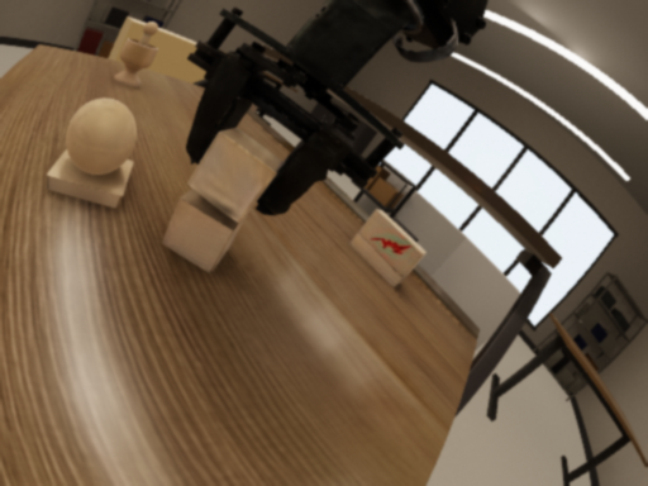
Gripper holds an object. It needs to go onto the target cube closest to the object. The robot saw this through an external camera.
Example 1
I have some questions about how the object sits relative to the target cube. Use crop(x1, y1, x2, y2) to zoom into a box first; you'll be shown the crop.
crop(140, 130, 300, 290)
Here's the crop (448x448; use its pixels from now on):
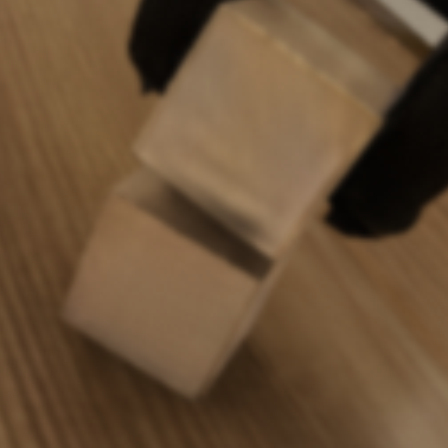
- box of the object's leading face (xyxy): [121, 113, 319, 265]
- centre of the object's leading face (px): x=228, y=181
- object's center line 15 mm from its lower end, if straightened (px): x=265, y=109
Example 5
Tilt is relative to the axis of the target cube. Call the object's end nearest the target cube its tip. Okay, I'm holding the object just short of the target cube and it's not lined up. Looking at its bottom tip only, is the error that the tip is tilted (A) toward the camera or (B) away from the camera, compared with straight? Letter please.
A
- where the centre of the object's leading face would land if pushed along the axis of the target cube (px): x=216, y=206
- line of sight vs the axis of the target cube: 62 degrees
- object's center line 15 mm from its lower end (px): x=274, y=112
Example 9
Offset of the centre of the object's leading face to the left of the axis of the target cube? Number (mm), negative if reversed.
0
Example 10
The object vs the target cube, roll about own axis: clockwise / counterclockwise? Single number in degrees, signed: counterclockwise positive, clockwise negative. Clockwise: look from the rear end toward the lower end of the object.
1
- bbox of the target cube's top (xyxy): [108, 140, 310, 283]
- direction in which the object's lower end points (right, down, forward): [-0.63, 0.71, 0.31]
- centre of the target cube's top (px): x=216, y=204
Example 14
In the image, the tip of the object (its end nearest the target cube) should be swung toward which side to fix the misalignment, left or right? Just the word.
right
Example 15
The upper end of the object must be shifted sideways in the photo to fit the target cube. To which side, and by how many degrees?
Left, 6°
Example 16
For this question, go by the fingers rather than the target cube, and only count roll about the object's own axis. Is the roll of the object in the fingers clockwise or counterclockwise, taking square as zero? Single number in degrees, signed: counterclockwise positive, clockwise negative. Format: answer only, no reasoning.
-2
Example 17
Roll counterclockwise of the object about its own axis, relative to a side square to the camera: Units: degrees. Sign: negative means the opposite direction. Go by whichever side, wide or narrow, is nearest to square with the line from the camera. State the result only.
-7
